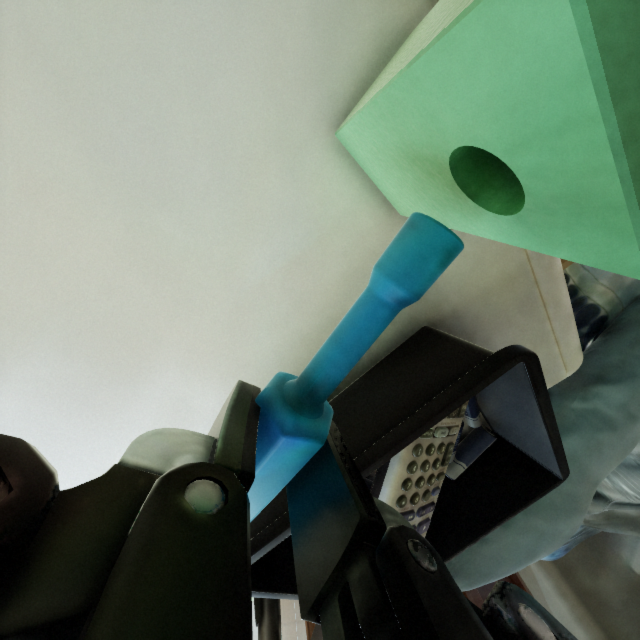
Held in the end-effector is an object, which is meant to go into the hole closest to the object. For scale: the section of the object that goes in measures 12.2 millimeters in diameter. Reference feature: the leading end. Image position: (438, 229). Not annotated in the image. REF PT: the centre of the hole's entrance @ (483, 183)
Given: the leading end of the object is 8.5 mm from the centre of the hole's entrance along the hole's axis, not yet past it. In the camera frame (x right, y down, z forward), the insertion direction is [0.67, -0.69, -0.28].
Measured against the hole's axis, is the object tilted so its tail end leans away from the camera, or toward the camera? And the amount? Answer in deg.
Away, 4°
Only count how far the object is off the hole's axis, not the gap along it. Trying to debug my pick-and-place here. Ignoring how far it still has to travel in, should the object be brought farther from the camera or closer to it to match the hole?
Closer
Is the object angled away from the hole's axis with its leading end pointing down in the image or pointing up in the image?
Up
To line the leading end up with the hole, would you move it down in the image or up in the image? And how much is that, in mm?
Up, 0.2 mm
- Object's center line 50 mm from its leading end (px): (304, 396)
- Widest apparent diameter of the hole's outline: 90 px
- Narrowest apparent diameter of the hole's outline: 50 px
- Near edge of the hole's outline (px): (504, 162)
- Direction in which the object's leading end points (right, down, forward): [0.55, -0.76, -0.33]
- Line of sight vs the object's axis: 79°
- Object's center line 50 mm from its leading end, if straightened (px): (279, 384)
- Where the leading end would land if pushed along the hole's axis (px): (475, 193)
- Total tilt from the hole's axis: 9°
